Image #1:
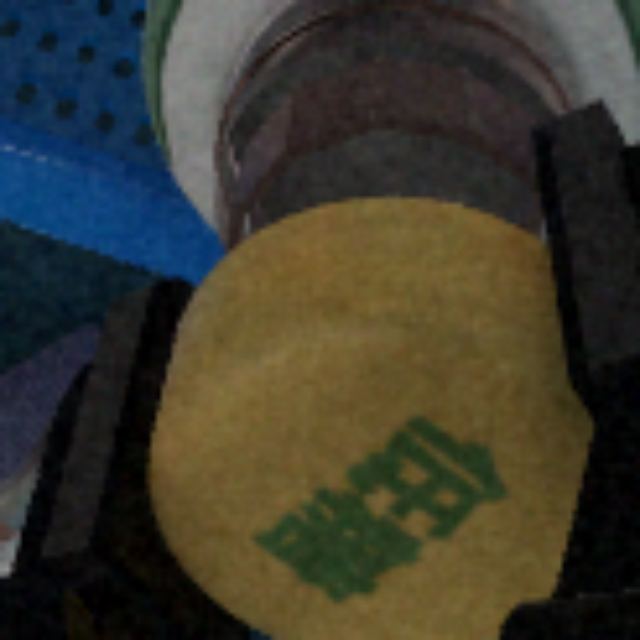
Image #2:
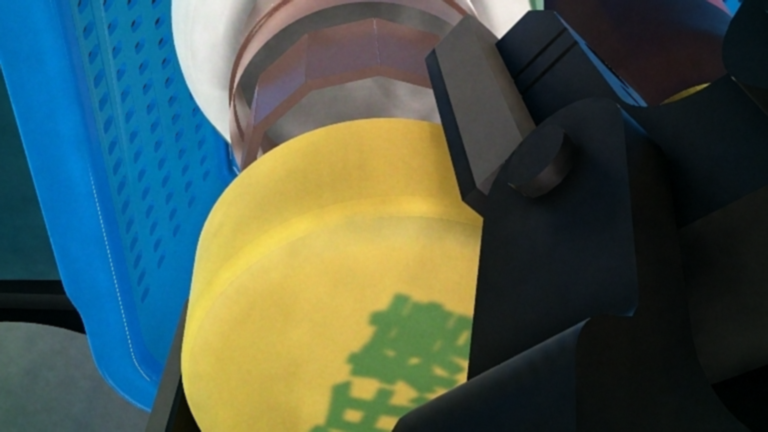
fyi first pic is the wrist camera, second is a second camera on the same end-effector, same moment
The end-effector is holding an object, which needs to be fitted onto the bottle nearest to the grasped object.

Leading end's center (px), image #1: (397, 385)
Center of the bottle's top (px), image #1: (396, 272)
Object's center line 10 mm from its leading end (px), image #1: (391, 457)
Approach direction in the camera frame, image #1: [0.06, -0.39, 0.92]
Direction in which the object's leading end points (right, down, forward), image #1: [0.10, -0.43, 0.90]
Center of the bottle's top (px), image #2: (374, 186)
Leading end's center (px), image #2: (379, 278)
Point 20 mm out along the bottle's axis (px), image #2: (383, 290)
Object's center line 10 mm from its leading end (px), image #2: (386, 338)
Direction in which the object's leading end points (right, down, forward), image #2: [-0.08, -0.56, 0.83]
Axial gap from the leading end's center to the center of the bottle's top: 18.4 mm
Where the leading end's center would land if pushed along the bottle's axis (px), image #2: (371, 184)
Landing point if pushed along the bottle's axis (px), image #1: (398, 277)
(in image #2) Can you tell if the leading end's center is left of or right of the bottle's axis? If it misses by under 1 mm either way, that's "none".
none
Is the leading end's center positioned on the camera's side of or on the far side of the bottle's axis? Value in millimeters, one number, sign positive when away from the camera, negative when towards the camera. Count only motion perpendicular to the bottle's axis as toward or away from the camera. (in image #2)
-0.5
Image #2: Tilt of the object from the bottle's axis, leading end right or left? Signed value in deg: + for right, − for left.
-1
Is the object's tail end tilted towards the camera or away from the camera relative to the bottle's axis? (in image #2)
Towards
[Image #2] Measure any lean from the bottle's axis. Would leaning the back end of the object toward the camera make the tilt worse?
Yes
